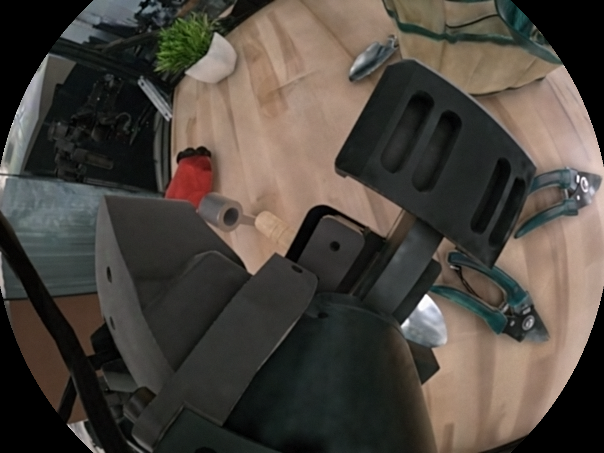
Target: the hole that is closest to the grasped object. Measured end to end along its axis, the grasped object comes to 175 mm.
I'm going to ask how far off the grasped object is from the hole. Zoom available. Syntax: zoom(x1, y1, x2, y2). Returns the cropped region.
zoom(200, 150, 310, 260)
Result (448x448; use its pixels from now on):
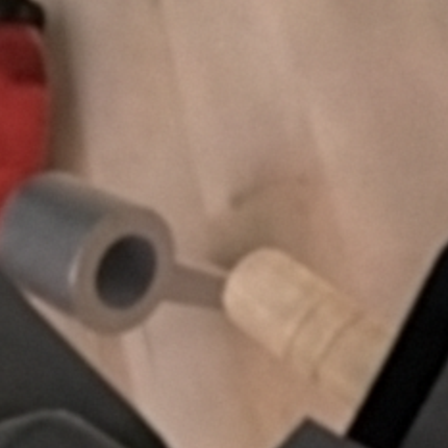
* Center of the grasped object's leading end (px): x=245, y=277
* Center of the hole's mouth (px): x=126, y=272
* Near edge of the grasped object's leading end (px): x=227, y=269
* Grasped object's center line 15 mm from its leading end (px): x=299, y=317
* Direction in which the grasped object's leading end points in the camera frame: [-0.78, -0.52, 0.35]
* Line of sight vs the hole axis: 45°
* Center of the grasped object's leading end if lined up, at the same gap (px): x=223, y=319
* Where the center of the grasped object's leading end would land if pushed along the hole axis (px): x=146, y=235

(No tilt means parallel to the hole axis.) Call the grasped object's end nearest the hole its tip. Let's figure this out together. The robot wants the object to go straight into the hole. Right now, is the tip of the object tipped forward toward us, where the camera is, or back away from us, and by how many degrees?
Forward toward us, 7 degrees.

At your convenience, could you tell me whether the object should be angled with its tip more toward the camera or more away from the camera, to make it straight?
Away

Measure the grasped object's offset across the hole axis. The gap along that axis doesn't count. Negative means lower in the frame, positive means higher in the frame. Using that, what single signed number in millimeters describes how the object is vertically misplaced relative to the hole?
+9 mm

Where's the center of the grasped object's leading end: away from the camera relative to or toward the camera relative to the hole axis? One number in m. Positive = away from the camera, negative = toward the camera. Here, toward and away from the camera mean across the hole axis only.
0.001

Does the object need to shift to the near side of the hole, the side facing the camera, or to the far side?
near

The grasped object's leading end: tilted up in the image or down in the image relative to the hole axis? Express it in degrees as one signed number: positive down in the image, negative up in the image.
-11

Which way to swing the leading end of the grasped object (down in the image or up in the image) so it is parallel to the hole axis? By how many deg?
Down, 11°
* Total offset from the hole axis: 0.009 m
